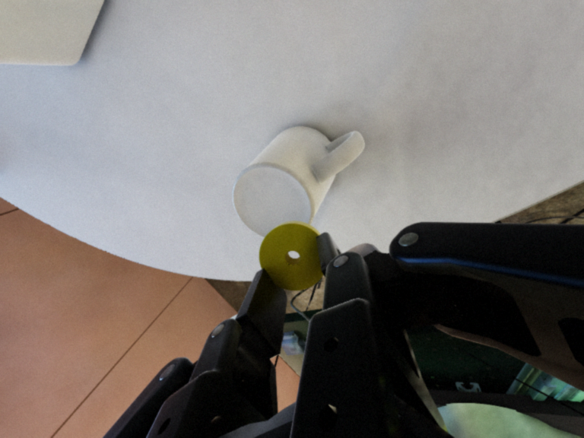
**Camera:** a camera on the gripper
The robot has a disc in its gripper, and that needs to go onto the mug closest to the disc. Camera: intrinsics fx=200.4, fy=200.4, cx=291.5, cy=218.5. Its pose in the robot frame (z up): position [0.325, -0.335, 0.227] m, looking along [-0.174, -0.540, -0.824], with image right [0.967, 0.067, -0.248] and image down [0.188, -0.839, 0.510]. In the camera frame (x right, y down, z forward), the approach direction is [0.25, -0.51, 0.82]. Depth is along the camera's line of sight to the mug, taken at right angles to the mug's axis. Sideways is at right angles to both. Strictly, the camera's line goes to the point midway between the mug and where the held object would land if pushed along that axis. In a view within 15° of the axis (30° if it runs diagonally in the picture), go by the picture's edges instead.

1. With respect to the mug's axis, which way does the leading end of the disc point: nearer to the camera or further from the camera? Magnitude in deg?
24.7 degrees further

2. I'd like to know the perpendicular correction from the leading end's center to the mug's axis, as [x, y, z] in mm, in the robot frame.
[-27.3, 4.8, 0.0]

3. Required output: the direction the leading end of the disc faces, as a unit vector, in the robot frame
[-0.08, -0.41, -0.91]

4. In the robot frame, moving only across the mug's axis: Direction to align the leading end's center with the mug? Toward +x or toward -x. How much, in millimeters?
27.3 mm -x
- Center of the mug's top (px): (271, 205)
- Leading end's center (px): (294, 251)
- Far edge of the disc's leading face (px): (279, 277)
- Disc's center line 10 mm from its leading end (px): (292, 257)
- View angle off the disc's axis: 17.9 degrees
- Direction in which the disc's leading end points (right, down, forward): [0.12, -0.13, 0.98]
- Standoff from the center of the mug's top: 37.9 mm
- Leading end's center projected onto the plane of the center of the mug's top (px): (307, 218)
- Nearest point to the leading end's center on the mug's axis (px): (250, 235)
